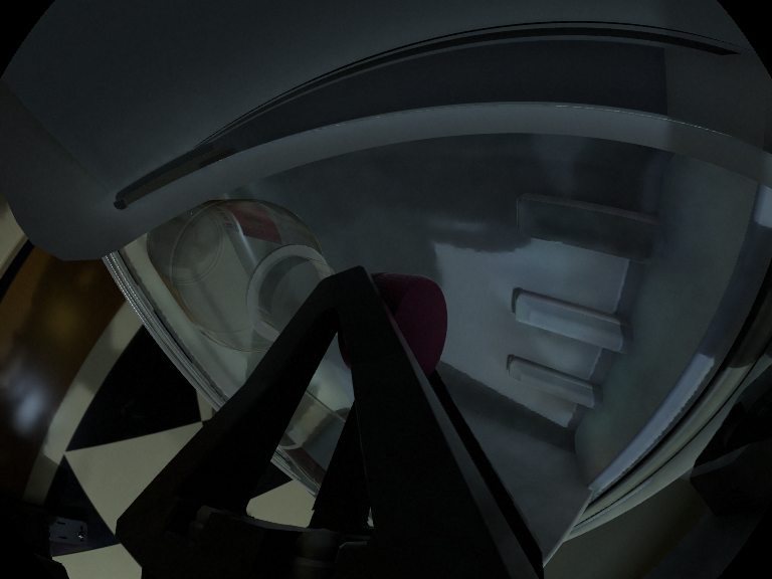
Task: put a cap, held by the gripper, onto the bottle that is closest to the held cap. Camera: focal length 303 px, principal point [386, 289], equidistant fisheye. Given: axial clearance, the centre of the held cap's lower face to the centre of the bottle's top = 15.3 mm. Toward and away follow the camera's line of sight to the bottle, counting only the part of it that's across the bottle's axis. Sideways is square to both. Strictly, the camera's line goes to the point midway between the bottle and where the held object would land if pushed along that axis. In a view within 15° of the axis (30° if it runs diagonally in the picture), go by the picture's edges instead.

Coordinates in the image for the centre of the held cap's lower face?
[375, 325]

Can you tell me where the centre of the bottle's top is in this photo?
[309, 303]

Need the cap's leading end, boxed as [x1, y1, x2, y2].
[336, 271, 405, 377]

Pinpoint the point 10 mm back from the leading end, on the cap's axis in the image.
[403, 330]

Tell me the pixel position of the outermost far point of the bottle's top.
[337, 315]

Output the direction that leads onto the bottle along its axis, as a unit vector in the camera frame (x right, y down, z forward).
[-0.75, -0.24, 0.62]

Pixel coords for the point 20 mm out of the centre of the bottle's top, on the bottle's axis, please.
[356, 325]

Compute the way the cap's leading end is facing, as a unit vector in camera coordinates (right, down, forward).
[-0.79, -0.08, 0.61]

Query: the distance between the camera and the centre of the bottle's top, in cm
8.9 cm

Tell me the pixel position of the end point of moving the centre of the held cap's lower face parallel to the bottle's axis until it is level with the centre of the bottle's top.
[340, 310]

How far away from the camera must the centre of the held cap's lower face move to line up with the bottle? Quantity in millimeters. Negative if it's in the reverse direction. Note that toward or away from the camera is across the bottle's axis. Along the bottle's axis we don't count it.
-13.1
